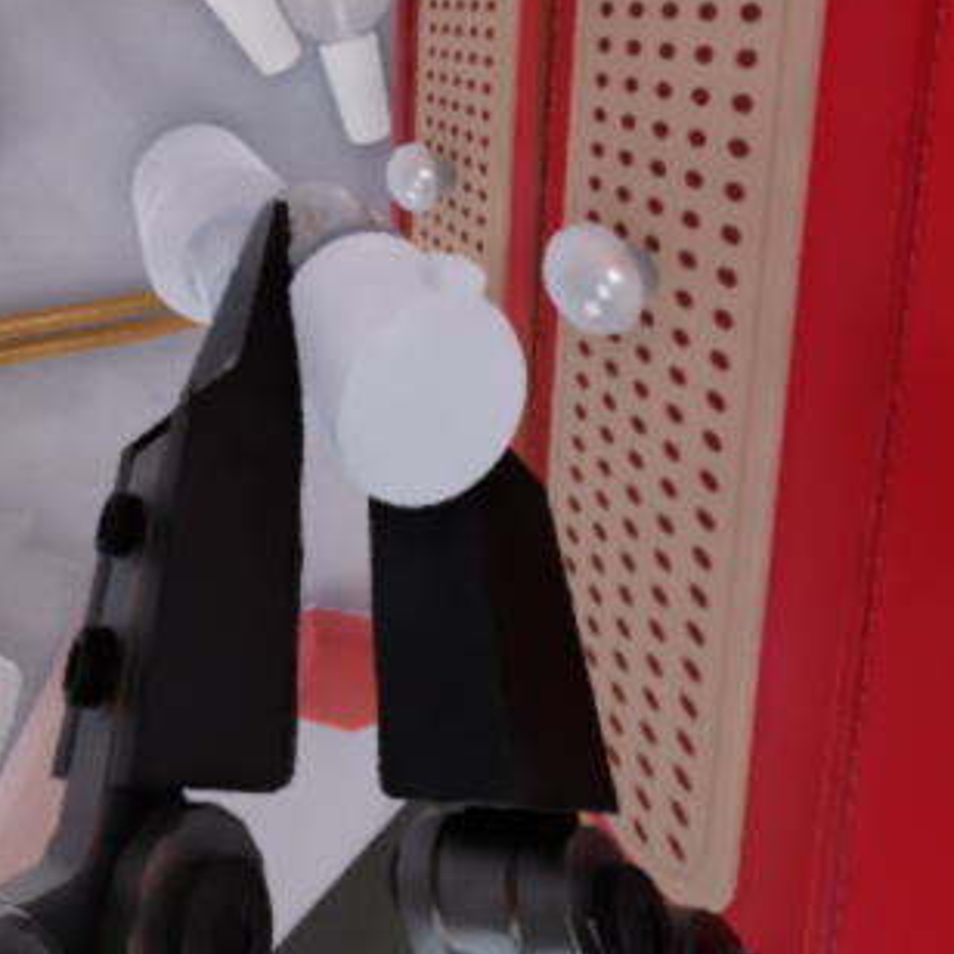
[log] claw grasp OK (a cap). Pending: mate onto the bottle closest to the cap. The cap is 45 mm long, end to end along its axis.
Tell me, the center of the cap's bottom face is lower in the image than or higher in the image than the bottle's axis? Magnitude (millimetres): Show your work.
Leading end at (304, 250), bottle at (257, 298)
Gap along the axis ≈ 13.2 mm
Pushed straight on, it lands at (282, 224)
Its miss has a component of 70.5 px toward the top of the picture
Scale that way ≈ 4.91 px/mm
Offset = 70.5 / 4.91 = 14.4 mm
So: Higher, 14.4 mm
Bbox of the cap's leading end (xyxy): [234, 180, 369, 319]
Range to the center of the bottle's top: 13.0 cm
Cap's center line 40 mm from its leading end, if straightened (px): (416, 387)
